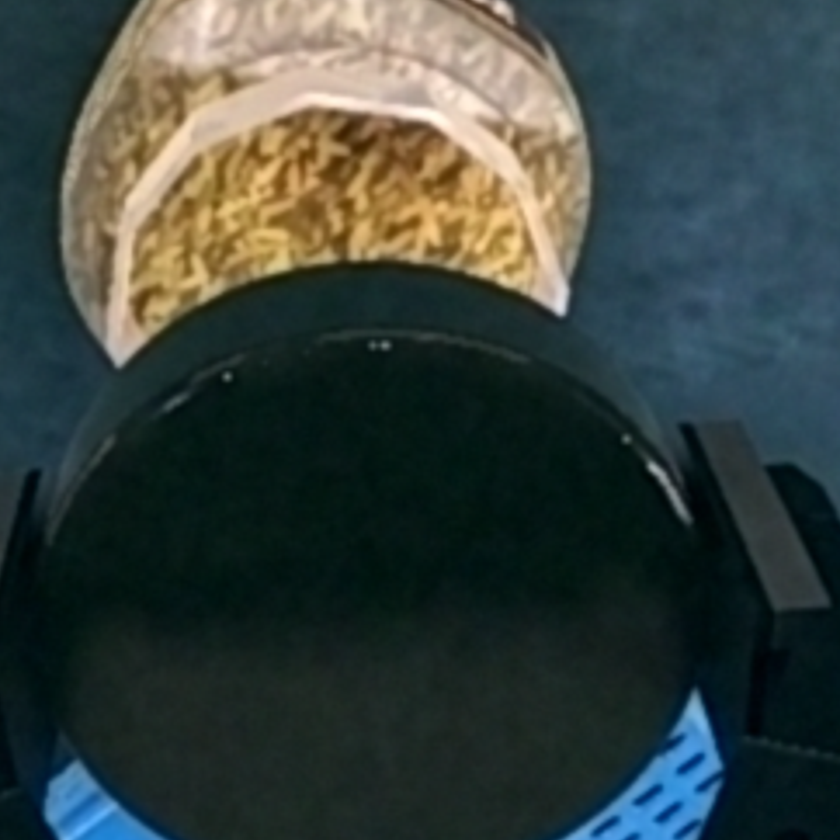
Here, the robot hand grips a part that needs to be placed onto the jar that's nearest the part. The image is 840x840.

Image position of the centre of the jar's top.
(337, 317)
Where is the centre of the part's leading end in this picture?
(366, 550)
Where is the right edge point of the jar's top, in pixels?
(565, 293)
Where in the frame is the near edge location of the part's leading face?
(334, 256)
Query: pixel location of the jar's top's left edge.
(109, 343)
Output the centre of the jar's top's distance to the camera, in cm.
20.4 cm
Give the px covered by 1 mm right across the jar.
8.1
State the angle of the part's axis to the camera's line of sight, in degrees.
31.4
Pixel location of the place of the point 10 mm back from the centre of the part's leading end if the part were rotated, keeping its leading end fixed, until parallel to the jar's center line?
(372, 603)
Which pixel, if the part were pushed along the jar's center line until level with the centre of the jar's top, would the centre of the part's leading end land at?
(347, 372)
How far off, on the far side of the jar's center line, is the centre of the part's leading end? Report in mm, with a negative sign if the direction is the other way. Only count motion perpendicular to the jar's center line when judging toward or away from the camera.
+7.5
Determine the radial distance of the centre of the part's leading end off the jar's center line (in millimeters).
7.5
